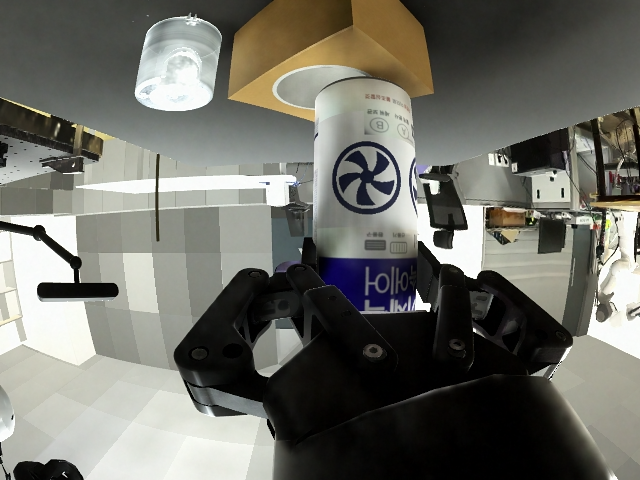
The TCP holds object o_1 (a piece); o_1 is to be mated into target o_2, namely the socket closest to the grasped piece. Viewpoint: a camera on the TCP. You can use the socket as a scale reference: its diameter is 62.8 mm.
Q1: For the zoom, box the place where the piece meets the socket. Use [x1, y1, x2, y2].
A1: [150, 0, 530, 380]
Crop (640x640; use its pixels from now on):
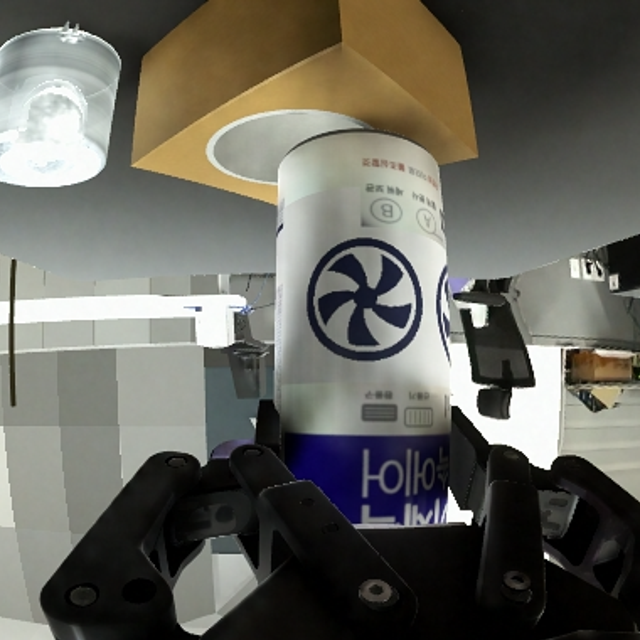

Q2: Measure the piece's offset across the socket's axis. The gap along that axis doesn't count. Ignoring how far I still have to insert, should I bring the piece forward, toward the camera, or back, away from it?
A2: I should bring it forward.

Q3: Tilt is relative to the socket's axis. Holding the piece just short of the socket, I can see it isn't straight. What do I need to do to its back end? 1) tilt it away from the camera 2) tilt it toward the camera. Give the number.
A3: 1

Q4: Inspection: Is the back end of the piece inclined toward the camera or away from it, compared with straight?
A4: The back end is inclined 6° toward the camera.

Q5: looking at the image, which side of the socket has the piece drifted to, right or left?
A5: right

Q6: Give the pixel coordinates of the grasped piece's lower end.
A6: (358, 169)

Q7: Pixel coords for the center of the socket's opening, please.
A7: (297, 153)

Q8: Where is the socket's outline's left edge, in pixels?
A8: (215, 159)

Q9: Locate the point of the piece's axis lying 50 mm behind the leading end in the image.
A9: (362, 294)

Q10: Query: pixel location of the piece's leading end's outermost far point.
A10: (355, 201)

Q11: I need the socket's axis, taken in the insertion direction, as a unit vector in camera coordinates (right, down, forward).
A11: [-0.01, -1.00, -0.09]

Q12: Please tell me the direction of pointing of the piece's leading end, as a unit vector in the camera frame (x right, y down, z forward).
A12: [0.02, -1.00, 0.02]

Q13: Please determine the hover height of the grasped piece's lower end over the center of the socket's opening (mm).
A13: 6 mm

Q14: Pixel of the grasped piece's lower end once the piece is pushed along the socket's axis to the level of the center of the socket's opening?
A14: (357, 156)

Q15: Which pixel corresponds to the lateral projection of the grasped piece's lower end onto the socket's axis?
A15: (297, 167)
